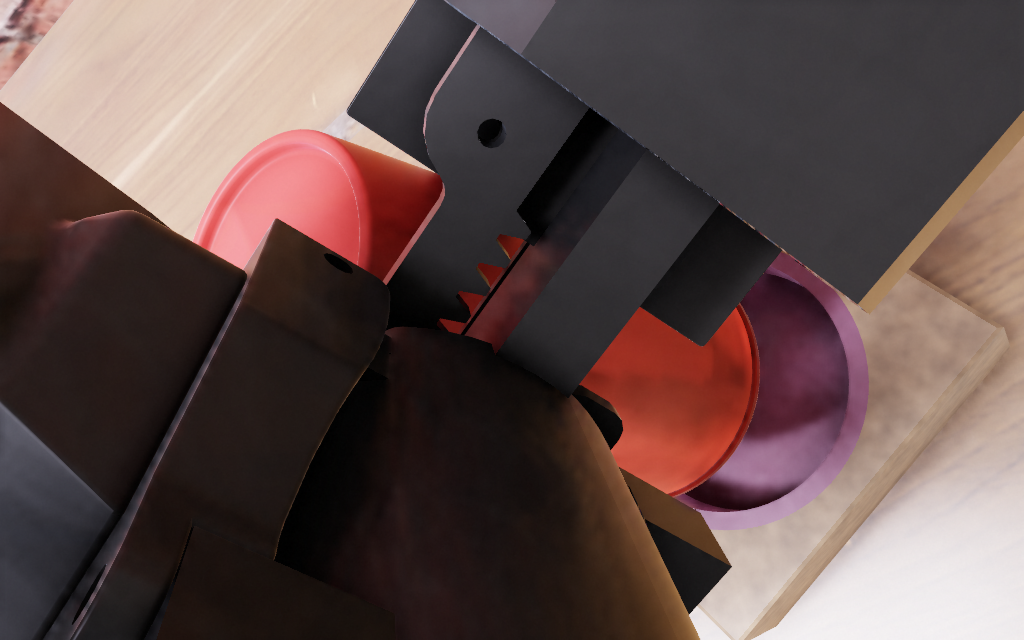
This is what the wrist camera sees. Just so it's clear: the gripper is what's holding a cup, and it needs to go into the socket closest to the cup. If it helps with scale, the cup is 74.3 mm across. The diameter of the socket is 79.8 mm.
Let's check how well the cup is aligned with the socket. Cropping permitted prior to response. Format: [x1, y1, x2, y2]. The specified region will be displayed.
[370, 80, 930, 640]
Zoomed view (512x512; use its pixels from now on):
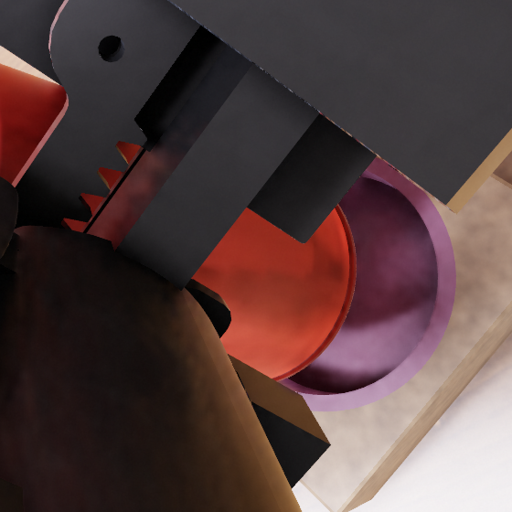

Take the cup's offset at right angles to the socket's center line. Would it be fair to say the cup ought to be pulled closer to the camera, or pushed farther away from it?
pulled

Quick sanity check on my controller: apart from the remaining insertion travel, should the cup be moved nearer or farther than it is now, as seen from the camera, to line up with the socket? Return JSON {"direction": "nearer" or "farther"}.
{"direction": "nearer"}

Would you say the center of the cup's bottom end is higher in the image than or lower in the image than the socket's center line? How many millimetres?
4.1 mm lower

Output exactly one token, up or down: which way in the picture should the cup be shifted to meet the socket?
up

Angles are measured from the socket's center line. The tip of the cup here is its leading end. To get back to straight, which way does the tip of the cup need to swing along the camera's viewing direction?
Away from the camera

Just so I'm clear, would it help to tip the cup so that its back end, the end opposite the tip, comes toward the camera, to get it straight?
Yes

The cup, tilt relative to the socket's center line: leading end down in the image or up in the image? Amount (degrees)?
1° down

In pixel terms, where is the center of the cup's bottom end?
(247, 270)

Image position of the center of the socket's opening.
(315, 276)

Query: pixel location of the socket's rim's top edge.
(344, 164)

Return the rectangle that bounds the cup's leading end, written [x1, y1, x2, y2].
[154, 161, 356, 385]

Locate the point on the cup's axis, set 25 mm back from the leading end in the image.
(208, 259)

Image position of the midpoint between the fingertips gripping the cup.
(18, 187)

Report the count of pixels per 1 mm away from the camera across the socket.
2.8

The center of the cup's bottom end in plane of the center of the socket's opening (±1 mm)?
no

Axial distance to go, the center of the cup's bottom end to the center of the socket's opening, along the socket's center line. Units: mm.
24.0 mm

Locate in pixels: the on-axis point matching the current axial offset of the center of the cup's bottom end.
(290, 269)

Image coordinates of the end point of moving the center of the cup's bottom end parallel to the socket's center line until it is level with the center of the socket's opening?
(274, 277)
